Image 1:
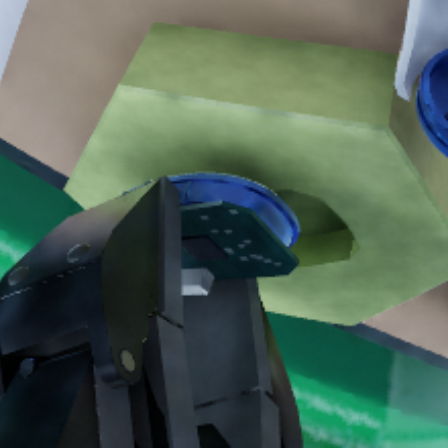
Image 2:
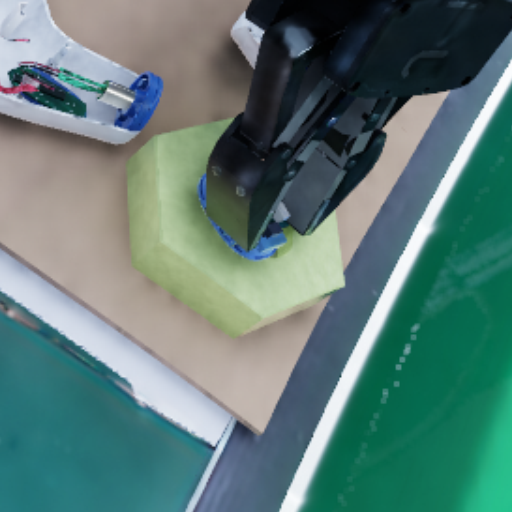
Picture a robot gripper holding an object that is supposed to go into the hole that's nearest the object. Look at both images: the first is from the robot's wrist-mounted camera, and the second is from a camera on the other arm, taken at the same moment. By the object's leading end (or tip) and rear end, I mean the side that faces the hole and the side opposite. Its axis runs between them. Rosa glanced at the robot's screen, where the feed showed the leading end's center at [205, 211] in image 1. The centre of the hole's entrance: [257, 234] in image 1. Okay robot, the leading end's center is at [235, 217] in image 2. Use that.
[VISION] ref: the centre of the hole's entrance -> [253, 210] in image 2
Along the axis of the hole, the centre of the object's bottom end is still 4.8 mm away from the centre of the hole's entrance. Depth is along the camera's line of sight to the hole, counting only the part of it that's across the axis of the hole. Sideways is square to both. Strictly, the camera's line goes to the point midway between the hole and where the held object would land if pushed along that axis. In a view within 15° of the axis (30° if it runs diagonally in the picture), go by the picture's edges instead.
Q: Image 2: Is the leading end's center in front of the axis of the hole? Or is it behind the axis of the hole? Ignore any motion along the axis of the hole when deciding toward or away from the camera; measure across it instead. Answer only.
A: in front

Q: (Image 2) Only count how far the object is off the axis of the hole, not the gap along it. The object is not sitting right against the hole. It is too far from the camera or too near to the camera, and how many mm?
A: Too near to the camera, by 18.1 mm.
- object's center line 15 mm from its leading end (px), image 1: [186, 263]
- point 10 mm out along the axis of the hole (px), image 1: [247, 267]
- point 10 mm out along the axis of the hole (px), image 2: [268, 199]
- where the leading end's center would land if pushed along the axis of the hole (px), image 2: [228, 223]
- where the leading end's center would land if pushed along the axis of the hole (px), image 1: [211, 195]
